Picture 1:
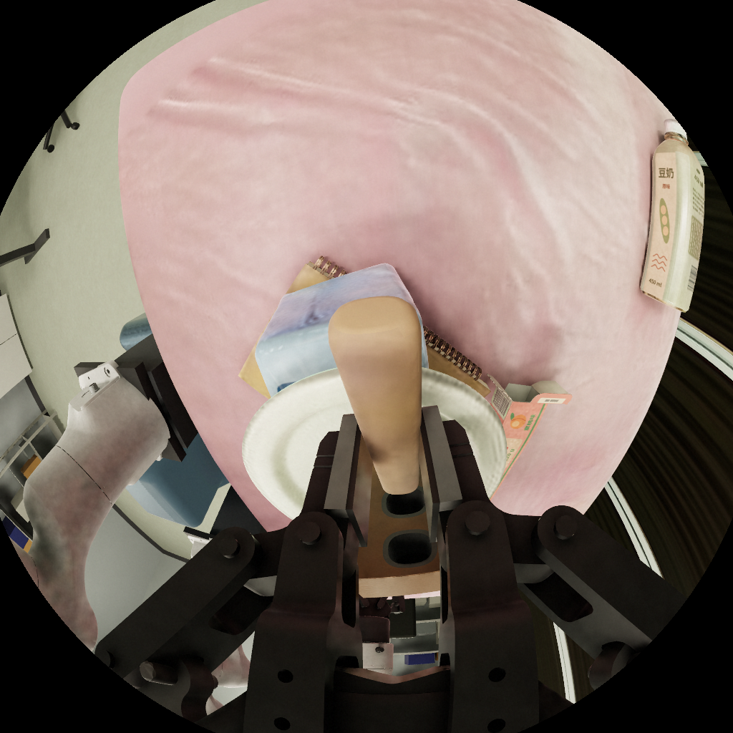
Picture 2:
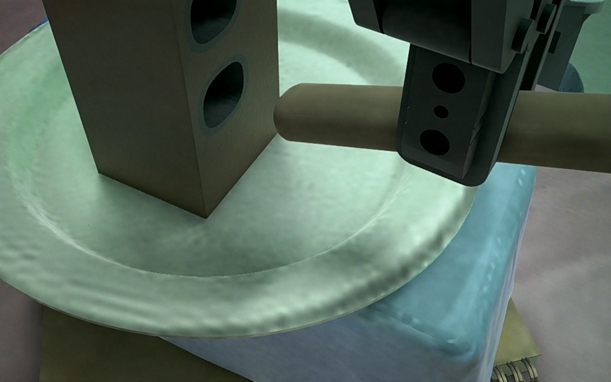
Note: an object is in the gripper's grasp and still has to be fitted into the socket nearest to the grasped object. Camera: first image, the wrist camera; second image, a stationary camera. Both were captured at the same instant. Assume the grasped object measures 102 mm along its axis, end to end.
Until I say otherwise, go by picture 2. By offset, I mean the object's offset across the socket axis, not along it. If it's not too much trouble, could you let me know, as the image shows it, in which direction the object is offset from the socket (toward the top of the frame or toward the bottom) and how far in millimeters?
Toward the top of the frame, 2 mm

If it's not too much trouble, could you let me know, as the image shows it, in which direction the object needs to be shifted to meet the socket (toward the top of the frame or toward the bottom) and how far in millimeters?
Toward the bottom of the frame, 2 mm

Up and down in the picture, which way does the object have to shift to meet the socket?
Down

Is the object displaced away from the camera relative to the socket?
No

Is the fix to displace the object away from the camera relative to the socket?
Yes

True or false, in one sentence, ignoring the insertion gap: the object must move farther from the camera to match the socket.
True, it must move farther from the camera.

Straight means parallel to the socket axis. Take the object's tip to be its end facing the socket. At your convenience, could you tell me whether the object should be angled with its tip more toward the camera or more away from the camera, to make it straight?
Toward

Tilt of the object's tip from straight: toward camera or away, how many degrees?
Away, 16°

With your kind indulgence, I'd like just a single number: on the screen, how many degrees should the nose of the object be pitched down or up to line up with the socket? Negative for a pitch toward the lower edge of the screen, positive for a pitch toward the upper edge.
+12°
